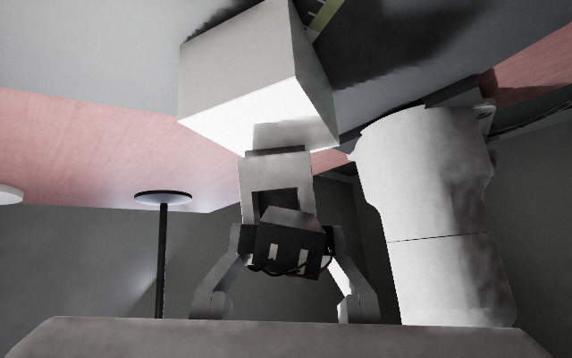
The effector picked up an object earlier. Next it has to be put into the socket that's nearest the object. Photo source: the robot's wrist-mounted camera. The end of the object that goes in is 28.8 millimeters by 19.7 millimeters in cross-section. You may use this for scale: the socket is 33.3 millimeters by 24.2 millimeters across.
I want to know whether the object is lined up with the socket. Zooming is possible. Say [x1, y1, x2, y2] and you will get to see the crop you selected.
[220, 150, 360, 290]
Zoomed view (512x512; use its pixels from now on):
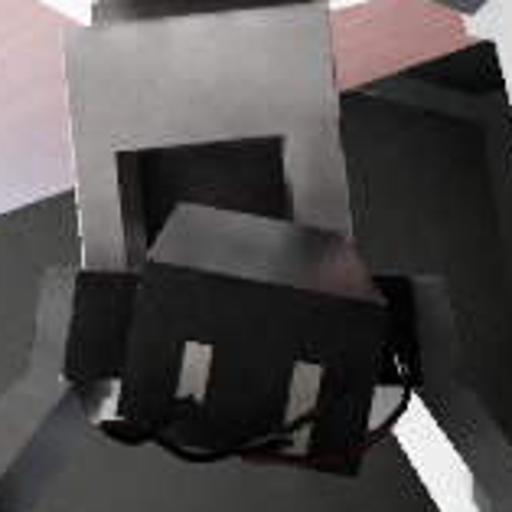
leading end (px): (249, 270)
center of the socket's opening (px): (206, 205)
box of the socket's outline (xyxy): [114, 133, 299, 277]
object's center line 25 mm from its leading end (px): (250, 303)
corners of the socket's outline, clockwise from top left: (114, 151), (286, 133), (299, 259), (127, 277)
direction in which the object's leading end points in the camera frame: [0.01, -0.02, 1.00]

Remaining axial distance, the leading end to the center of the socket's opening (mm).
Hard to tell when looking along the axis: probably 3 to 21 mm. A side view would settle it.
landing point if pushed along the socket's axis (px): (249, 254)
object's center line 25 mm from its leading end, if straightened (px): (250, 300)

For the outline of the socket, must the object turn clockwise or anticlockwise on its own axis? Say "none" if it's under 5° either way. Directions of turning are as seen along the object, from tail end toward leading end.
anticlockwise

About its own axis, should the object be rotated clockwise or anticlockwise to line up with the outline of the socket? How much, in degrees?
16° anticlockwise

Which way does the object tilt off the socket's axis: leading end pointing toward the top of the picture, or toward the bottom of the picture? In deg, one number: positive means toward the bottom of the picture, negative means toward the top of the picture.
-1

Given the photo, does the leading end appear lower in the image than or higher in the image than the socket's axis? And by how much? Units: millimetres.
9.3 mm lower

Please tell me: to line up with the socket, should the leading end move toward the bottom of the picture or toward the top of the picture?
up

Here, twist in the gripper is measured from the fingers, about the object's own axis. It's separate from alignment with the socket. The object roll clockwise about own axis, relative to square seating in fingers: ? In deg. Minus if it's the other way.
9

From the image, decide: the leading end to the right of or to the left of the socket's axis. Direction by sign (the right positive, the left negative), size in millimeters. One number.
8.2

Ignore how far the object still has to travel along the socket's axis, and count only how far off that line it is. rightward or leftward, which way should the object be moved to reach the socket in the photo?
leftward
